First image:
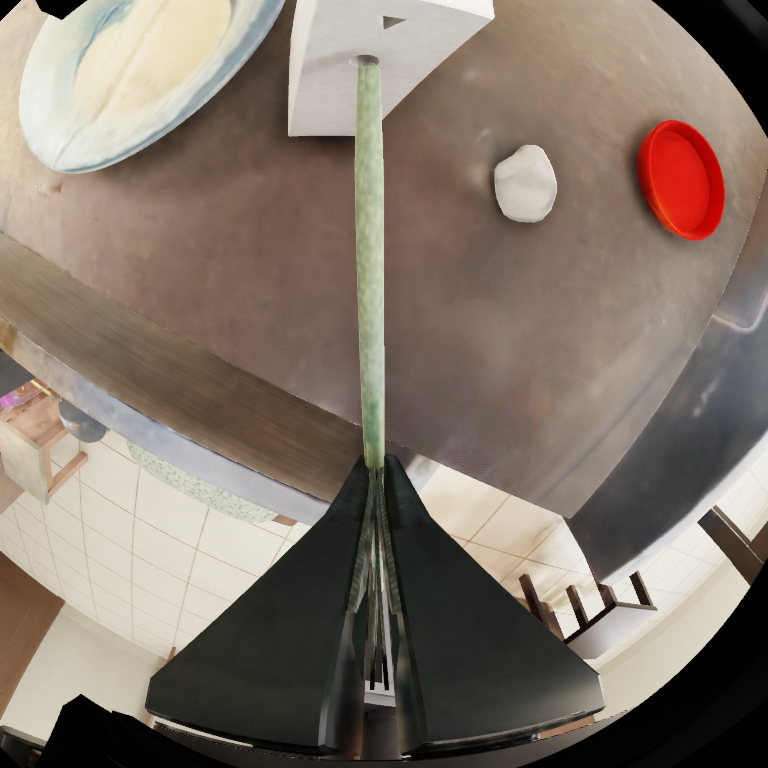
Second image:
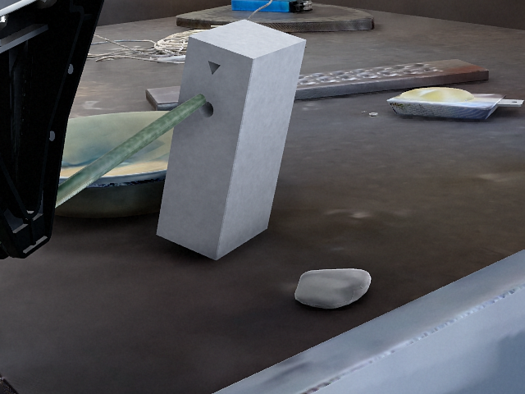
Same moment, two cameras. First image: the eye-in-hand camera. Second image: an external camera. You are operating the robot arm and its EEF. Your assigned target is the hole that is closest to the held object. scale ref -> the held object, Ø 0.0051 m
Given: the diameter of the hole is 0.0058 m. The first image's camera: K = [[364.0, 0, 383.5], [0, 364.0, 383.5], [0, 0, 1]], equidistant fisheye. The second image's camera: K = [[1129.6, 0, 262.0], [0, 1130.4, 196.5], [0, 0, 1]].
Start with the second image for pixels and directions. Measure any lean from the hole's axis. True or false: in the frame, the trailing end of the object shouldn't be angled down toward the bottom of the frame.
True

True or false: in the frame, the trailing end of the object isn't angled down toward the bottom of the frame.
False

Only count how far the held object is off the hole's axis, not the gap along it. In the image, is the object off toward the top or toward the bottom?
Top

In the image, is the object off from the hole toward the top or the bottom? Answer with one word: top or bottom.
top

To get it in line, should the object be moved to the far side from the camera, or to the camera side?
To the far side from the camera, 2.4 mm.

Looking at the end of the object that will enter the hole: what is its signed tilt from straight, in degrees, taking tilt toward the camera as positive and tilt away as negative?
3.8°

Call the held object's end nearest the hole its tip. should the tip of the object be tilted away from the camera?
yes
